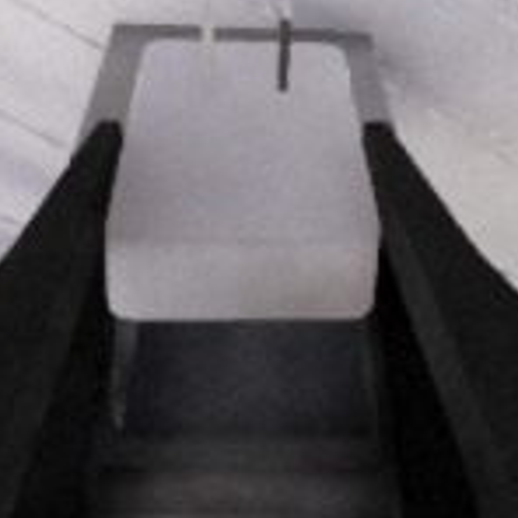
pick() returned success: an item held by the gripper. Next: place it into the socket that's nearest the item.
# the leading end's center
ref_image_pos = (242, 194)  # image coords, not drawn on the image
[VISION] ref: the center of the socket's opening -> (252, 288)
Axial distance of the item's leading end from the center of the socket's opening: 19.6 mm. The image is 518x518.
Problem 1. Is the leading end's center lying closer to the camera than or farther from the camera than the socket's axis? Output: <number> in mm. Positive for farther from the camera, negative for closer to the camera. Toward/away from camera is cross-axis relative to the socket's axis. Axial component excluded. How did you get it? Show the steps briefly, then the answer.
Leading end at (242, 194), socket at (252, 288)
Gap along the axis ≈ 19.6 mm
Pushed straight in, it lands at (238, 278)
Its miss has a component of 9.1 px farther from the camera
Scale that way ≈ 4.22 px/mm
Offset = 9.1 / 4.22 = 2.2 mm
Answer: 2.2
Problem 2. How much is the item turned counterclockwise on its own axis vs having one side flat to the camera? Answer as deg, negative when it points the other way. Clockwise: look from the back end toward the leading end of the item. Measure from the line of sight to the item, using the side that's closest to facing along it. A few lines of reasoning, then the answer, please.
Across its leading end, its midline runs from (128, 192) to (354, 195)
Square to the camera, that would run from (128, 191) to (354, 196)
So it's rolled about 1° counterclockwise
Answer: 1
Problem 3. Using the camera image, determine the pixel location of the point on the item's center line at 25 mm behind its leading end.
(246, 66)
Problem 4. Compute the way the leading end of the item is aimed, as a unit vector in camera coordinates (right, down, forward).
[-0.06, 0.86, 0.51]
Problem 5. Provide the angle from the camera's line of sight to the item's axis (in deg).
50°
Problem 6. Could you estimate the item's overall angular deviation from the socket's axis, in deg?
1°
